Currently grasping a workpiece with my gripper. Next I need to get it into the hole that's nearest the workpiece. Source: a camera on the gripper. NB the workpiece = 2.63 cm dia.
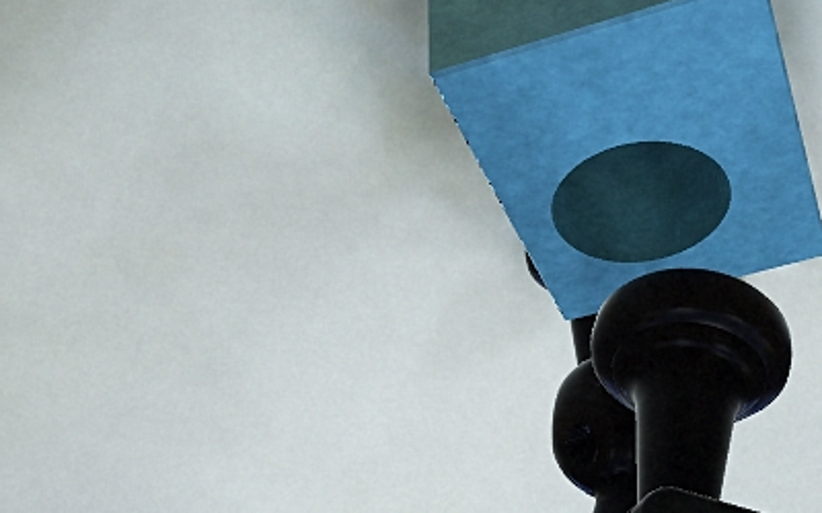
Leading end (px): (691, 333)
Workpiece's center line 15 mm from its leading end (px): (684, 423)
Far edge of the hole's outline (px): (651, 260)
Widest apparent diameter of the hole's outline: 181 px
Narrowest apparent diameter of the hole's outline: 119 px
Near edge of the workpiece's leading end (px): (683, 263)
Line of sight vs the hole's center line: 48.7 deg
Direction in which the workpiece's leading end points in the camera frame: [0.14, -0.67, 0.73]
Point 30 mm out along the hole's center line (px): (667, 364)

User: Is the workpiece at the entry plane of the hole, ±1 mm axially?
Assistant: No
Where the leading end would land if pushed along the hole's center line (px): (660, 163)
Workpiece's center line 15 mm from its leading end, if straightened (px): (709, 431)

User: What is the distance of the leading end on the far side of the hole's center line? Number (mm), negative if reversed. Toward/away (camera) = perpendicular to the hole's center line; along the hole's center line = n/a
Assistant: -8.6

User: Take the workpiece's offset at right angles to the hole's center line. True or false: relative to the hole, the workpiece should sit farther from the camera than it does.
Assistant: True

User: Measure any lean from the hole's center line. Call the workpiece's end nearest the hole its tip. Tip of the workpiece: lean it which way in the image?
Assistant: Left

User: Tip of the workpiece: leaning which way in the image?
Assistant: Right

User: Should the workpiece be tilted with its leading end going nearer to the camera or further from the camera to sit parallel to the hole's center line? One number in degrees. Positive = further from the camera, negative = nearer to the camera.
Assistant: -8.5

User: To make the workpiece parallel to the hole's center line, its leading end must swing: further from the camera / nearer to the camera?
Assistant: Nearer
